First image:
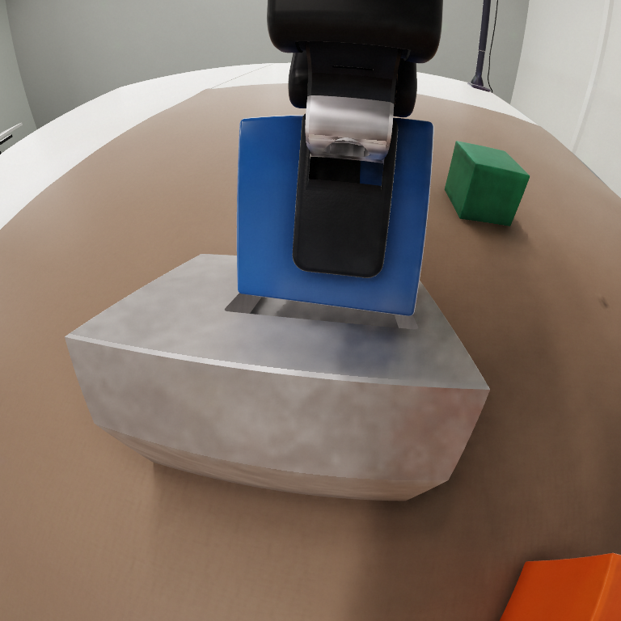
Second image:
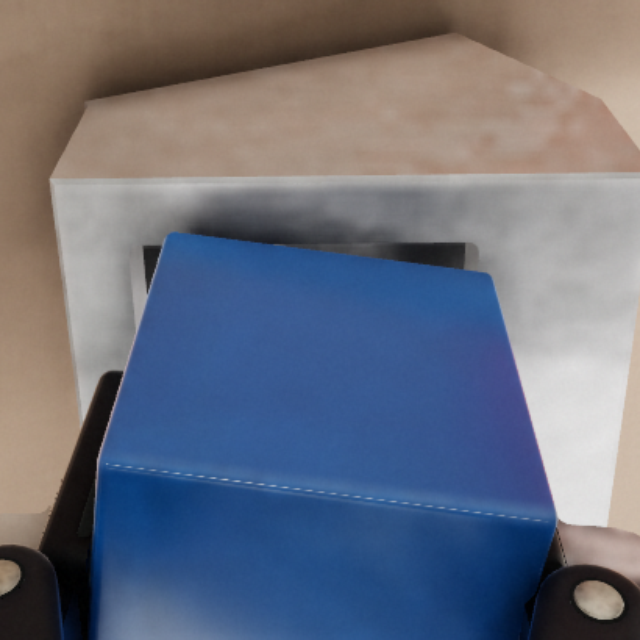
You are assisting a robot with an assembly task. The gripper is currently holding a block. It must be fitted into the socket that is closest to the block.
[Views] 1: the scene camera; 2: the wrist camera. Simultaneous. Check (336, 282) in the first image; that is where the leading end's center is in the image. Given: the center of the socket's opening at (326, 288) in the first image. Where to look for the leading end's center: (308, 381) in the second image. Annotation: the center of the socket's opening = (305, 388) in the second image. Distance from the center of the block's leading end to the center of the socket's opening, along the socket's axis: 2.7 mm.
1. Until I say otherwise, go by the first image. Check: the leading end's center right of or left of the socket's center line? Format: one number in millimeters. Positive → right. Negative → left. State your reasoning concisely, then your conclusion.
Leading end at (336, 282), socket at (326, 288)
Gap along the axis ≈ 2.7 mm
Pushed straight in, it lands at (335, 289)
Its miss has a component of 9.8 px right
Scale that way ≈ 2.97 px/mm
Offset = 9.8 / 2.97 = 3.3 mm
Answer: 3.3
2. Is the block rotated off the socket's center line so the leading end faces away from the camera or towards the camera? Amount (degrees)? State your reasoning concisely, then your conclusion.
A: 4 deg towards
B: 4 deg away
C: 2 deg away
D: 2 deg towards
Leading end at (336, 282)
10 mm back along its center line: (338, 252)
If it were straight, that would be at (338, 252)
The difference has a component of 0.2 px away from the camera
At about 0.65 px/mm, that's 0.2 / 0.65 = 0.3 mm
Its rear end leans asin(0.3 / 10) = 2° that way, so its leading end points towards the camera
Answer: D
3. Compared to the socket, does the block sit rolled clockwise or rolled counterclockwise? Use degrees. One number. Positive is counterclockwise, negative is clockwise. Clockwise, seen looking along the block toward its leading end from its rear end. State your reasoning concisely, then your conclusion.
Across its leading end, its midline runs from (267, 274) to (409, 291)
Matched to the socket, that would run from (264, 276) to (408, 288)
So it's rolled about 8° clockwise
Answer: -8
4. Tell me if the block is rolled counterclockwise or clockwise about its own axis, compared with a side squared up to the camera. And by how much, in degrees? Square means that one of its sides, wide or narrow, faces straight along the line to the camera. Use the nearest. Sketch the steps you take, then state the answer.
Across its leading end, its midline runs from (267, 274) to (409, 291)
Square to the camera, that would run from (264, 277) to (408, 288)
So it's rolled about 9° clockwise
Answer: 9 deg clockwise
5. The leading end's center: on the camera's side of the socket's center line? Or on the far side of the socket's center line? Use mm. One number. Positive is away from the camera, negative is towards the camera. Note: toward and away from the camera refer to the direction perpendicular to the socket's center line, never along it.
-0.7
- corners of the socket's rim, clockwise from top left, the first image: (267, 263), (393, 274), (419, 329), (222, 310)
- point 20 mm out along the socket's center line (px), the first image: (330, 229)
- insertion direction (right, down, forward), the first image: [-0.06, 0.92, 0.39]
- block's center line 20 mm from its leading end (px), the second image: (305, 471)
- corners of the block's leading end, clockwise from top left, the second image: (166, 226), (494, 269), (433, 517), (144, 480)
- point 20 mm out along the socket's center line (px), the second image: (305, 475)
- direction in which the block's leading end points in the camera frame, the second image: [0.05, -0.41, 0.91]
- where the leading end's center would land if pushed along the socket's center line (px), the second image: (308, 371)
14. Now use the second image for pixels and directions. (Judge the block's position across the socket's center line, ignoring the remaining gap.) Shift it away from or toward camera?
Away
